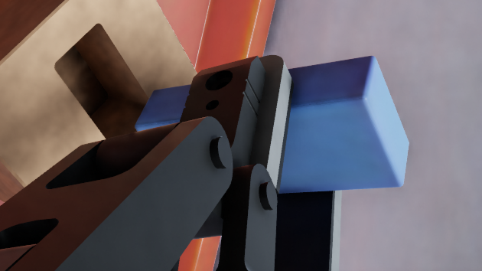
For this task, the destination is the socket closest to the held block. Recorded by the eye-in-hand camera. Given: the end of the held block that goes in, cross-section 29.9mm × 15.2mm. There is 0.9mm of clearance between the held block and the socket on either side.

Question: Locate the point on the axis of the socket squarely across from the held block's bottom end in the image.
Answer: (121, 92)

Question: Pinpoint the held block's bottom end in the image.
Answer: (168, 145)

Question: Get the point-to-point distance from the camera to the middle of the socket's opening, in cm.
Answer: 17.2 cm

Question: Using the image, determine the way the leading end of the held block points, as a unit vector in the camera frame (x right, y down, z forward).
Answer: [-0.85, 0.14, 0.51]

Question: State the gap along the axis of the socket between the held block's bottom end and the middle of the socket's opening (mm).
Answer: 6 mm

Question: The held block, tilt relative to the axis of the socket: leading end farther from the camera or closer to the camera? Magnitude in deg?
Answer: closer, 10°

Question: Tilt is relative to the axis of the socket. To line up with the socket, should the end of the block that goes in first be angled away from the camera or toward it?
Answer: away

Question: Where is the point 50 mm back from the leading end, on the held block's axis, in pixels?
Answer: (343, 123)

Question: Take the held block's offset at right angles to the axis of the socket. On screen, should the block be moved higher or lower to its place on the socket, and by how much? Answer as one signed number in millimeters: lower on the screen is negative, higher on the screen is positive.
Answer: +10 mm

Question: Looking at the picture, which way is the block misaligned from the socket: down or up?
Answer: Down

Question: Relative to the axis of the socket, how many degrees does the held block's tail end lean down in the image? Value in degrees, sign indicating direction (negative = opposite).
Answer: -20

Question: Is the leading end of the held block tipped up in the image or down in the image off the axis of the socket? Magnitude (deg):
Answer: down, 20°

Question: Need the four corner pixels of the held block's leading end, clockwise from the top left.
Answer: (151, 87), (200, 161), (184, 201), (131, 127)

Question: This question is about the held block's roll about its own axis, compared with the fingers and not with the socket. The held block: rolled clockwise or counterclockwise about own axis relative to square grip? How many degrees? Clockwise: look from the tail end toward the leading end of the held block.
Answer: 0°

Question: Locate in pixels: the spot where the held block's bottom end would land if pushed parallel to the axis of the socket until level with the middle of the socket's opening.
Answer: (154, 141)

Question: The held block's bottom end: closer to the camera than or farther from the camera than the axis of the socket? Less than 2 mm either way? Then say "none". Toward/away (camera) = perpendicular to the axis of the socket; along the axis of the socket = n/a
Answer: farther

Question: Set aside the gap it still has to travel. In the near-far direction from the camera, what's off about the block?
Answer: It's too far from the camera.

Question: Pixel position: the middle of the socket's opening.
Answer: (107, 88)

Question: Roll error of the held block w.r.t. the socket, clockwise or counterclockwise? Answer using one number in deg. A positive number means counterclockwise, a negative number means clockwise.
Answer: -2
